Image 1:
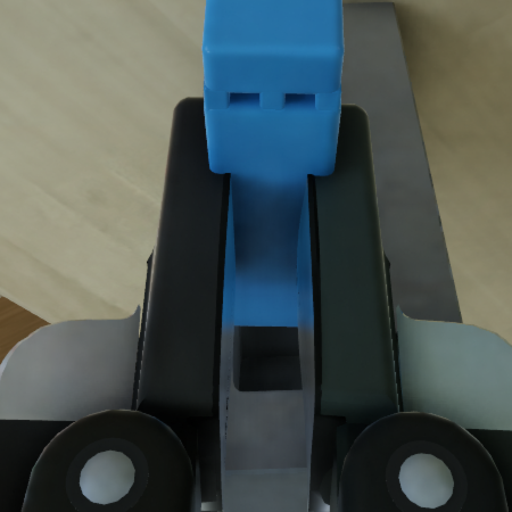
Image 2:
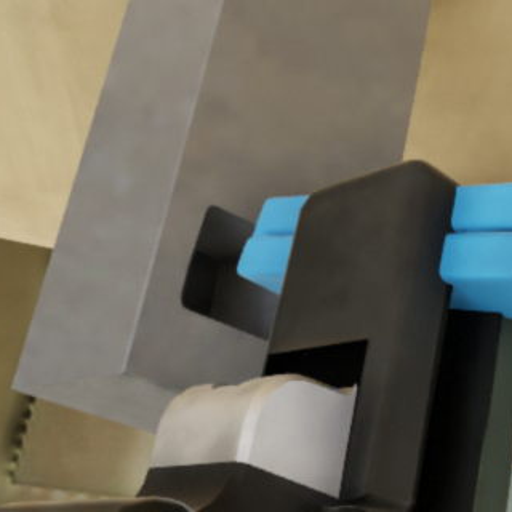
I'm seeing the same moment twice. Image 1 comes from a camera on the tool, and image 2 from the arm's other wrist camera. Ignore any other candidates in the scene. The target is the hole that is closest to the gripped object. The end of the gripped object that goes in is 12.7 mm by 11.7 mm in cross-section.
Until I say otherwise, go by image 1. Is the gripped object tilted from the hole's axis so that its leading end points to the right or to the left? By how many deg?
1° left

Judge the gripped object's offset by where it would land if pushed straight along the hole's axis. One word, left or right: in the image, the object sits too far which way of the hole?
left

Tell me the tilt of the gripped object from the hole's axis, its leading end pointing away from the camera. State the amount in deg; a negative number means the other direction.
+10

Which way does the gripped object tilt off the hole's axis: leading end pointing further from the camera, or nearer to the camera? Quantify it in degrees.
10° further

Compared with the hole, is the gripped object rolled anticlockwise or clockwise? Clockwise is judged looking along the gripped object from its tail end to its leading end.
clockwise

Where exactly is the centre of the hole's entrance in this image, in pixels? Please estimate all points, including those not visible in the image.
(289, 339)

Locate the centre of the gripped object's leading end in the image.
(270, 290)

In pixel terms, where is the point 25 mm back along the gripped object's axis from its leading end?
(273, 204)

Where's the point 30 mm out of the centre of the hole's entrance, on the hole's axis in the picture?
(291, 216)

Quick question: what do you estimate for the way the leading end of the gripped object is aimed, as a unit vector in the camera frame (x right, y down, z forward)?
[0.00, 0.60, 0.80]

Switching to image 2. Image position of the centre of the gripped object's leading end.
(280, 251)

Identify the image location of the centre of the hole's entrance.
(240, 273)

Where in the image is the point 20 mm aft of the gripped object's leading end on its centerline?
(373, 254)

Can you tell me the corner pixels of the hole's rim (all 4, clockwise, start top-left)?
(205, 200), (296, 243), (274, 343), (178, 305)

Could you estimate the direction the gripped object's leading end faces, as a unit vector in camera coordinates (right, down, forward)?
[-0.66, 0.00, 0.75]

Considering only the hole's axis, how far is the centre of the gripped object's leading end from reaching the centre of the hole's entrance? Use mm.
13 mm

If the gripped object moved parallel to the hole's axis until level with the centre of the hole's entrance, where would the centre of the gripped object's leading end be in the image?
(225, 265)

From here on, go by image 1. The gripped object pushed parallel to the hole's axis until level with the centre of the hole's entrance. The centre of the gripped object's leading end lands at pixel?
(271, 338)

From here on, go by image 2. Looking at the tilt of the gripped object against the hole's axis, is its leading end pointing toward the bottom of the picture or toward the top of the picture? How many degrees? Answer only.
9° up

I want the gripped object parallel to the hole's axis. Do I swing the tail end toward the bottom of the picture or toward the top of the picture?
up
